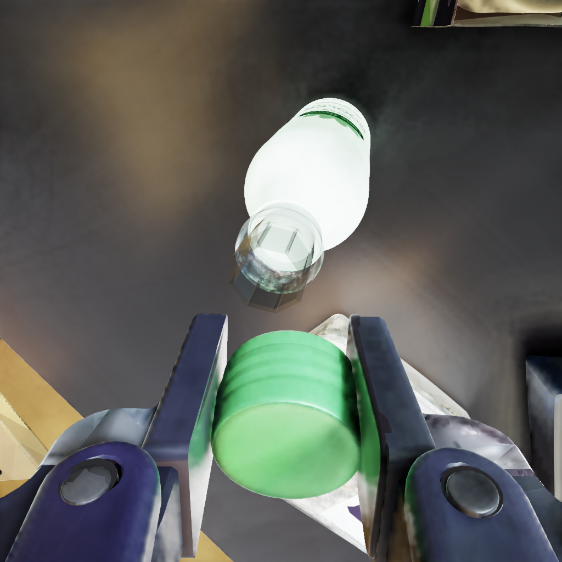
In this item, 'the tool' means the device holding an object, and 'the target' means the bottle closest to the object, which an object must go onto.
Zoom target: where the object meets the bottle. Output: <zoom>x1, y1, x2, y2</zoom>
<zoom>140, 212, 490, 562</zoom>
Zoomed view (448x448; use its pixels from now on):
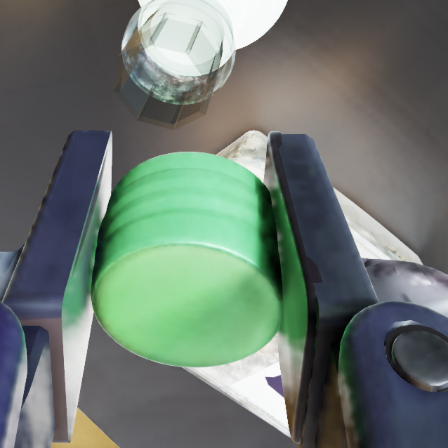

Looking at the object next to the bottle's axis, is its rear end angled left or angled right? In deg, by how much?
Right, 7.1°

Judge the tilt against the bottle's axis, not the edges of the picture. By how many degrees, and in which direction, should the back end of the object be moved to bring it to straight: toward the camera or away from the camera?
2.1°, away from the camera

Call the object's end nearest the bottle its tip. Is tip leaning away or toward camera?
away

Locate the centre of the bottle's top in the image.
(162,86)

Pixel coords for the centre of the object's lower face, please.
(192,214)

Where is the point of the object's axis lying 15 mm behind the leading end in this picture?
(187,295)

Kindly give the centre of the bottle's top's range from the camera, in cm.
11.2 cm

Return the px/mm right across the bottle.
5.0

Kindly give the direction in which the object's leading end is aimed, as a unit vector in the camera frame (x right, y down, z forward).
[0.06, -0.50, 0.86]

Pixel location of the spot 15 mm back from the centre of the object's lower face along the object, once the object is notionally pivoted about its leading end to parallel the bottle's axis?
(172,293)

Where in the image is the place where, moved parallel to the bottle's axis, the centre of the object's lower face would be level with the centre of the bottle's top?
(220,106)

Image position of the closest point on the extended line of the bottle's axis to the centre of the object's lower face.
(117,188)
